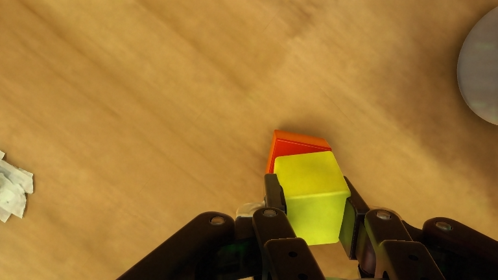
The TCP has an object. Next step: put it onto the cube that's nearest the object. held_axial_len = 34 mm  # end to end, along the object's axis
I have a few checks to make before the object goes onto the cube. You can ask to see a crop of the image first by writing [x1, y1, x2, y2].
[220, 80, 390, 250]
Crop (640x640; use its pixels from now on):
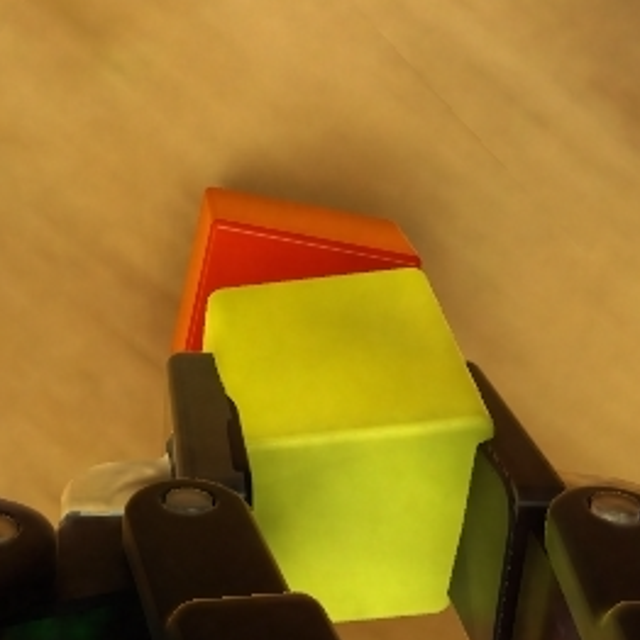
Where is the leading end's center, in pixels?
[304, 364]
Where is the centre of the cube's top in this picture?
[295, 340]
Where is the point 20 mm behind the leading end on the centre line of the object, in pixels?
[327, 455]
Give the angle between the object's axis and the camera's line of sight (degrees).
35°
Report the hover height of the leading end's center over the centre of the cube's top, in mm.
22.2 mm
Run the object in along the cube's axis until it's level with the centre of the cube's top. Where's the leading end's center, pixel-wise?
[288, 319]
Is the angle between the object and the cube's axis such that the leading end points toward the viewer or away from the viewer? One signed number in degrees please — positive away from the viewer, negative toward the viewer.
-16
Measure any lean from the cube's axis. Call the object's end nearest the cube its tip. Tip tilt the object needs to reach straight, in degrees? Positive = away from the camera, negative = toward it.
+16°
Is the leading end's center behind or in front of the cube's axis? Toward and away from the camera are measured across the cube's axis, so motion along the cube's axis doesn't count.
in front
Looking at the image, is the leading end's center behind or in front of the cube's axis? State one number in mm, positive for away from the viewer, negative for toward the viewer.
-3.5
